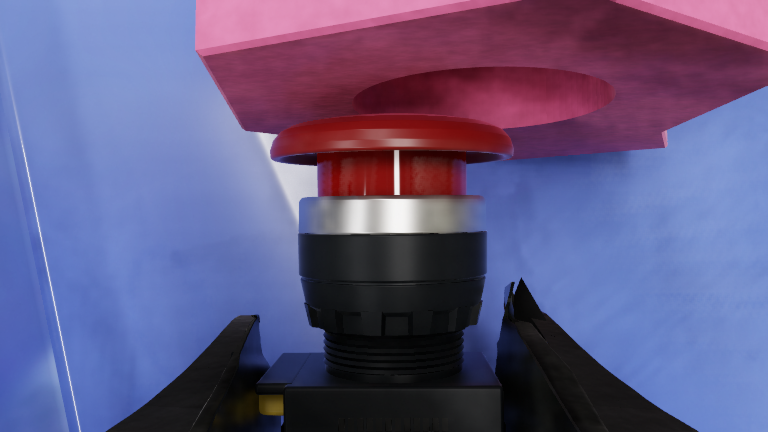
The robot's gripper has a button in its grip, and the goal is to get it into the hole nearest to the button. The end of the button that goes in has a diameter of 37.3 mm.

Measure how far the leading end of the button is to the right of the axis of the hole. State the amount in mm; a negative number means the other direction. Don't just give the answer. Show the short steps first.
Leading end at [391, 119], hole at [480, 103]
Gap along the axis ≈ 2.3 mm
Pushed straight in, it lands at [391, 104]
Its miss has a component of 89.6 px to the left
Scale that way ≈ 6.45 px/mm
Offset = 89.6 / 6.45 = 13.9 mm
Answer: -13.9
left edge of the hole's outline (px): [352, 107]
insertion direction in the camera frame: [-0.01, -1.00, 0.08]
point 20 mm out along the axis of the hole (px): [483, 232]
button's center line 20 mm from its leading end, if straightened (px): [392, 248]
